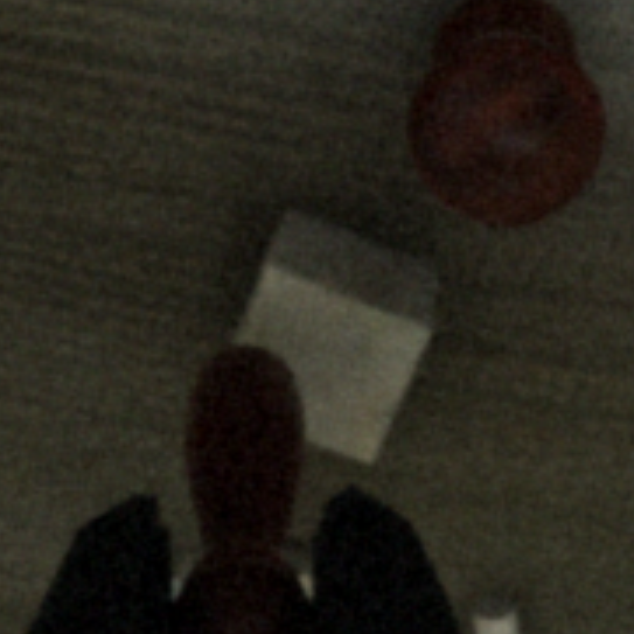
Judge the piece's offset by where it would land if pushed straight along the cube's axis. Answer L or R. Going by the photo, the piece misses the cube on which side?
L
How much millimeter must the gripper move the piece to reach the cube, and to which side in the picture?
10.8 mm to the right
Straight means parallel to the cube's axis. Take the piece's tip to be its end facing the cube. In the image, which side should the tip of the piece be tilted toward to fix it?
Right
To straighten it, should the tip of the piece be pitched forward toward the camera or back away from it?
The tip should be pitched forward toward the camera.
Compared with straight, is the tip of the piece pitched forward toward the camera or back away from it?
The tip is pitched back away from the camera.
